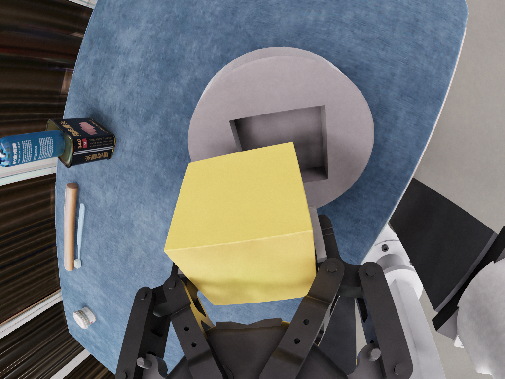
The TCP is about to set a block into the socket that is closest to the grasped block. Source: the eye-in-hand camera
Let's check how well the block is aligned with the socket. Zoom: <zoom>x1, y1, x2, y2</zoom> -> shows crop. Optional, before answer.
<zoom>120, 20, 430, 330</zoom>
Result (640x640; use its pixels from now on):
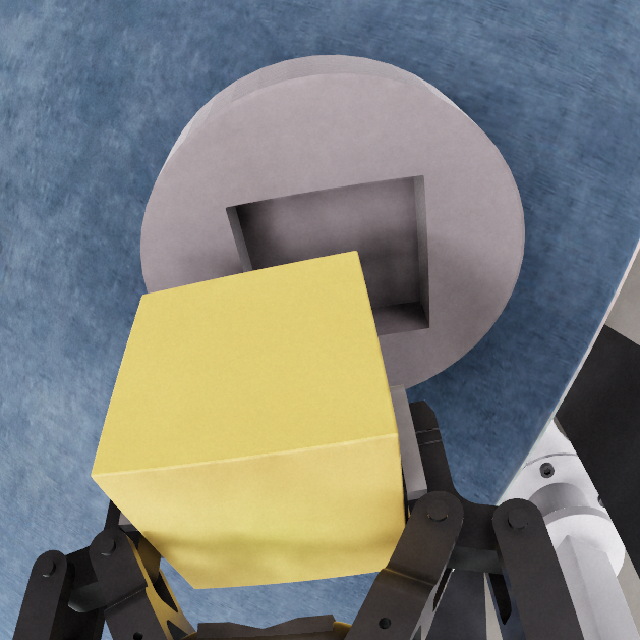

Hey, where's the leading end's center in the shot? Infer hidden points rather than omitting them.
(271, 352)

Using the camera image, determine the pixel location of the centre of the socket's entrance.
(338, 272)

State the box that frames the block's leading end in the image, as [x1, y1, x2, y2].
[141, 249, 380, 428]

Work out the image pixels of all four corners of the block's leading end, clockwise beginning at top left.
(141, 294), (357, 249), (380, 401), (209, 428)

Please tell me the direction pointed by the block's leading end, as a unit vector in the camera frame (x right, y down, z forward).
[0.00, -0.68, 0.74]

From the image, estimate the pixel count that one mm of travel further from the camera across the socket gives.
2.2

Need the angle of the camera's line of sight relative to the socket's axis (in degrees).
34 degrees

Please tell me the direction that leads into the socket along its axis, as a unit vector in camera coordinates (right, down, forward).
[0.00, -0.67, 0.74]

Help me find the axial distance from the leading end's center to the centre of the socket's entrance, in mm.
31.4 mm

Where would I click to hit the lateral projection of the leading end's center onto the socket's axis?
(346, 324)

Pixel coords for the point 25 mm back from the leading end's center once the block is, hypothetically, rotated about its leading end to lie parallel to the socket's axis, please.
(271, 406)

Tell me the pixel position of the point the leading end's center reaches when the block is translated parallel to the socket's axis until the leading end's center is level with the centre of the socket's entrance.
(272, 298)

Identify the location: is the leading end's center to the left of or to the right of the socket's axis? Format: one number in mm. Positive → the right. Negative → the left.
-26.1

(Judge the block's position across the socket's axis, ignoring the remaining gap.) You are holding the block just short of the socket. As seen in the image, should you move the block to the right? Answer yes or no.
Yes

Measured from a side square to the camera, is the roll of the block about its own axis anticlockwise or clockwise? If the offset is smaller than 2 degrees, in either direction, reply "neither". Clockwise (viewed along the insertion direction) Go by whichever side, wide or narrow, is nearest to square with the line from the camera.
Anticlockwise

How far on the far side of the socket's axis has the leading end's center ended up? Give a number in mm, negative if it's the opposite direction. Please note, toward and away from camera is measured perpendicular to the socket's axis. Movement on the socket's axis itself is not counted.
10.3

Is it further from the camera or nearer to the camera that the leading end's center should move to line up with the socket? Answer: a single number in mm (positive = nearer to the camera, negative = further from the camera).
10.3

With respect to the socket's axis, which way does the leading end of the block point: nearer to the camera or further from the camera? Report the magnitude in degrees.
0 degrees

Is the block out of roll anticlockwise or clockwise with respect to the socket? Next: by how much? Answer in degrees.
Anticlockwise, 2 degrees

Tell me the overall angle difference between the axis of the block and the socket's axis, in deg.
0 degrees
